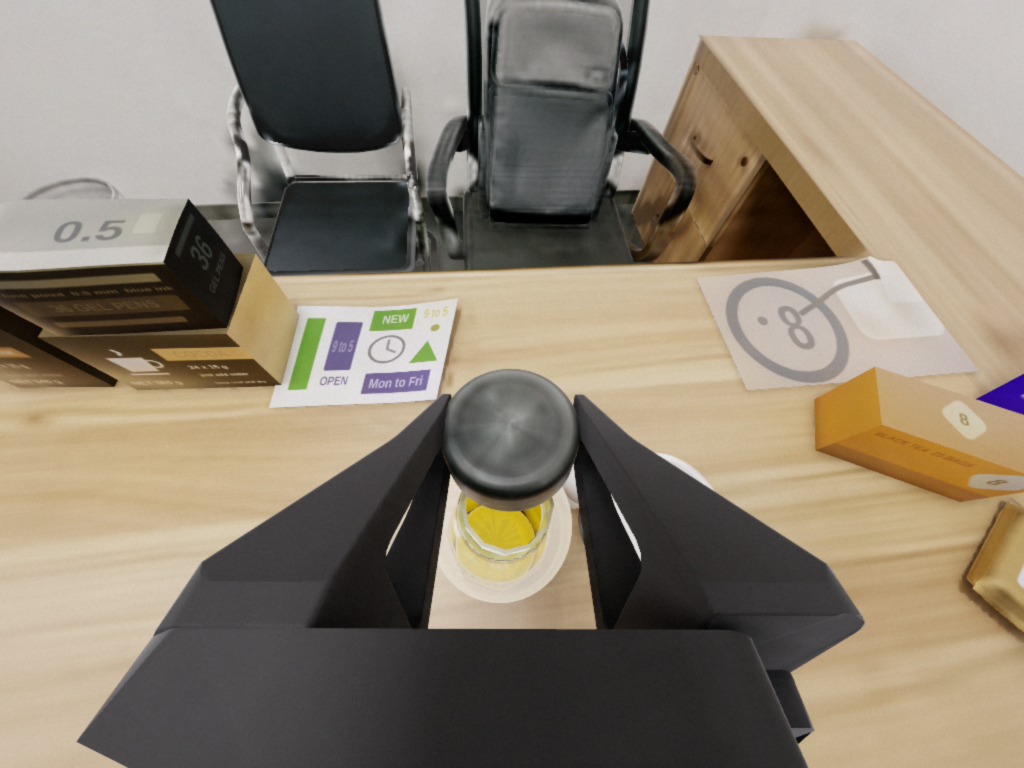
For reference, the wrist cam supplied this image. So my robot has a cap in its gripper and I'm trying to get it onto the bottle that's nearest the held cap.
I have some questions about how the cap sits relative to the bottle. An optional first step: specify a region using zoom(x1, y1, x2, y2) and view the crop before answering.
zoom(350, 340, 590, 580)
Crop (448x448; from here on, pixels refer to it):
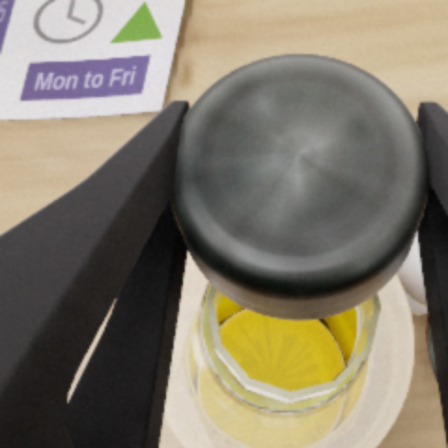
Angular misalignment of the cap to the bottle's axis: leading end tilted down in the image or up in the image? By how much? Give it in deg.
4 degrees down
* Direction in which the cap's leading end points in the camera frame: [0.01, 0.52, 0.85]
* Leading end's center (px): (299, 198)
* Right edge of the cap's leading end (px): (418, 198)
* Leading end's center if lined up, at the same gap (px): (302, 271)
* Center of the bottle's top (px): (293, 303)
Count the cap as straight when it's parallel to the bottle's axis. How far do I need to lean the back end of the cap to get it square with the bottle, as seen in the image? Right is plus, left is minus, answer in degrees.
4°
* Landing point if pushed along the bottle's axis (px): (291, 241)
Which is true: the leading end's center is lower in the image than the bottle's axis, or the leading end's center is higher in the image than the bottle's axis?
Higher
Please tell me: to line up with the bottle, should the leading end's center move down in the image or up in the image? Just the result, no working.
Down
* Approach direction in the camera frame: [-0.06, 0.47, 0.88]
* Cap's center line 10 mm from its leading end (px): (298, 175)
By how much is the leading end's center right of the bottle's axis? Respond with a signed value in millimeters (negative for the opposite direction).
-1
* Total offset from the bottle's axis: 13 mm
